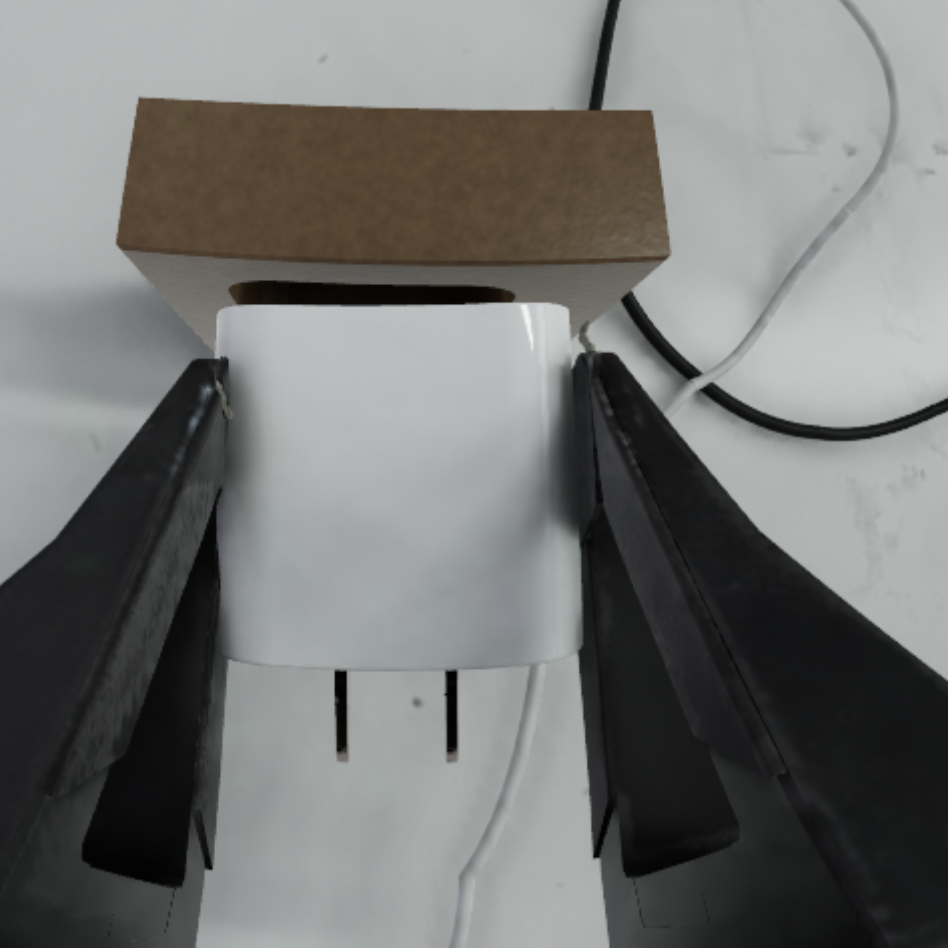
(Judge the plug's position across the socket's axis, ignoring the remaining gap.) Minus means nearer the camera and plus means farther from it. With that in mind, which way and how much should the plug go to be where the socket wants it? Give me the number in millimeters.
+24 mm
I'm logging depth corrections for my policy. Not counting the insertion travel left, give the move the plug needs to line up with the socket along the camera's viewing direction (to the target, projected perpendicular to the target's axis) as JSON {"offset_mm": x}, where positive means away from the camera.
{"offset_mm": 24}
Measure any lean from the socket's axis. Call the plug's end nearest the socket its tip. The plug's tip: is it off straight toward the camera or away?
Toward, by 3.3°.
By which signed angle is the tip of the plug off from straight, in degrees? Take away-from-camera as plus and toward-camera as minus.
-3.3°
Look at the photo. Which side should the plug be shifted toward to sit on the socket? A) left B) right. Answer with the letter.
A
